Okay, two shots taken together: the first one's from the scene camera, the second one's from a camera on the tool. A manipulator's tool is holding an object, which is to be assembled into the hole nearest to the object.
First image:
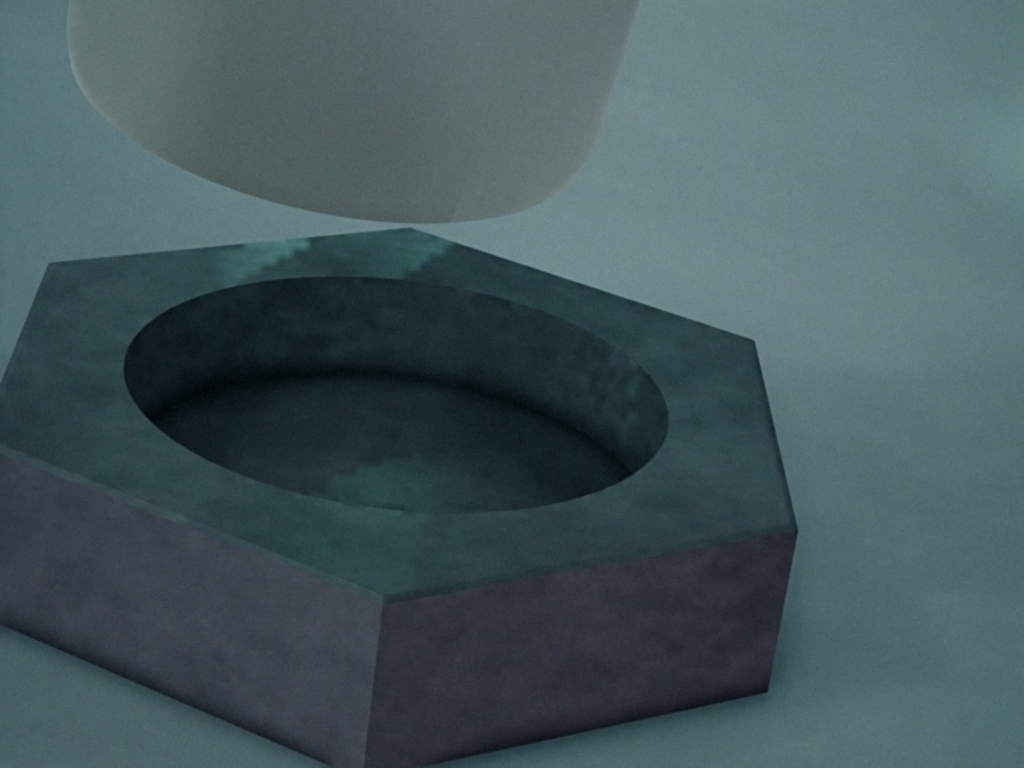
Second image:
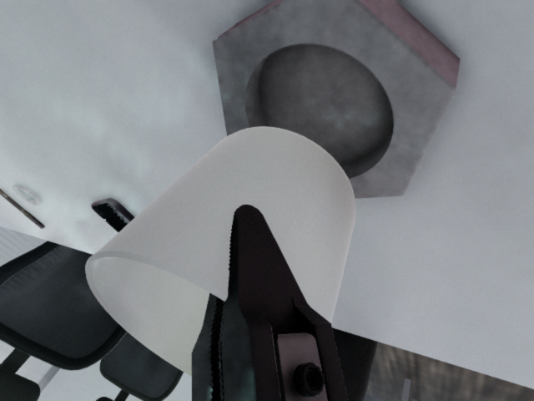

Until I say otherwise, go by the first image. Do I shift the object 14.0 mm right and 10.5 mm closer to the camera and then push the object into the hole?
No. Swing the object's back end 6 degrees left and 6 degrees farther from the camera, pivoting on its leading end. Then make that move, and push it straight in.
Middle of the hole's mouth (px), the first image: (398,384)
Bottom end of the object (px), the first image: (331,98)
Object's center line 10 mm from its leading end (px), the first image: (344,35)
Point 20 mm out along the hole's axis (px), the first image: (413,256)
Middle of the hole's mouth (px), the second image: (312,123)
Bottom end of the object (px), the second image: (278,195)
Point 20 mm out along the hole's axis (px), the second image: (298,146)
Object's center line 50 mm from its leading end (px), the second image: (231,275)
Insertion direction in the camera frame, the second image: [0.43, -0.70, 0.57]
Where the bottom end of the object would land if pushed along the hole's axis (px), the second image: (306,148)
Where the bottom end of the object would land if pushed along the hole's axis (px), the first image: (306,344)
